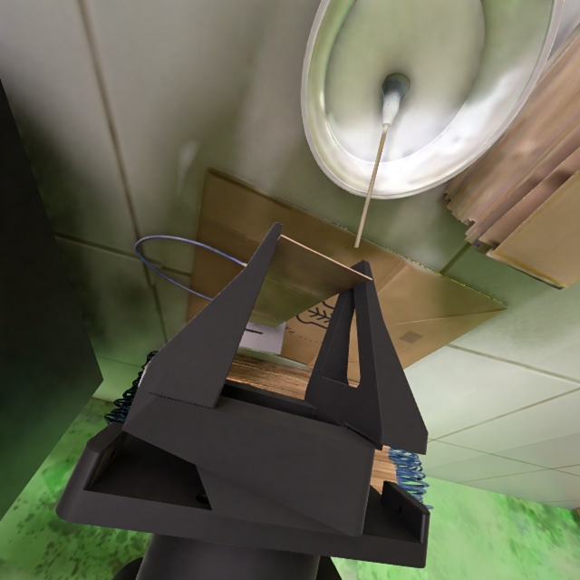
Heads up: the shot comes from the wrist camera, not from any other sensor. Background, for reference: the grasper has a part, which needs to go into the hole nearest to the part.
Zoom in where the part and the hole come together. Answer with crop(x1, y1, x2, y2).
crop(170, 230, 320, 380)
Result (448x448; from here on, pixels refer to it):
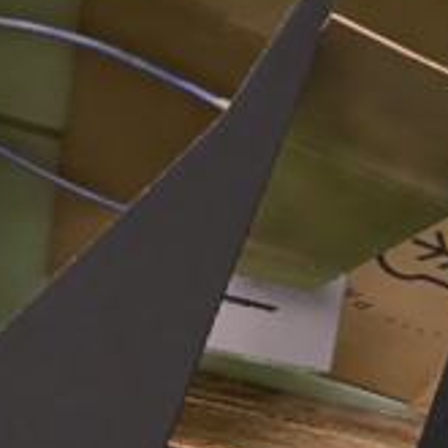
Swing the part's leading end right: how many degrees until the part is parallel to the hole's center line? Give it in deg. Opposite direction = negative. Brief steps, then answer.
Leading end at (249, 277)
50 mm back along its center line: (286, 244)
If it were straight, that would be at (272, 252)
The difference has a component of 13.4 px right
At about 3.59 px/mm, that's 13.4 / 3.59 = 3.7 mm
Its back end leans asin(3.7 / 50) = 4° that way, so its leading end points left
So: 4
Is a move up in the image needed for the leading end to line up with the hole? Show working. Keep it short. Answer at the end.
Leading end at (249, 277), hole at (211, 293)
Gap along the axis ≈ 5.6 mm
Pushed straight in, it lands at (247, 279)
Its miss has a component of 15.5 px up in the image
Scale that way ≈ 2.91 px/mm
Offset = 15.5 / 2.91 = 5.3 mm
So: no
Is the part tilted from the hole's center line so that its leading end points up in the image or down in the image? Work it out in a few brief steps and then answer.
Leading end at (249, 277)
50 mm back along its center line: (286, 244)
If it were straight, that would be at (272, 252)
The difference has a component of 8.6 px up in the image
At about 3.57 px/mm, that's 8.6 / 3.57 = 2.4 mm
Its back end leans asin(2.4 / 50) = 3° that way, so its leading end points down in the image
So: down
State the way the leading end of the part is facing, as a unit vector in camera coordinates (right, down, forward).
[-0.34, 0.30, 0.89]
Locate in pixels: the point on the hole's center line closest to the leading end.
(212, 291)
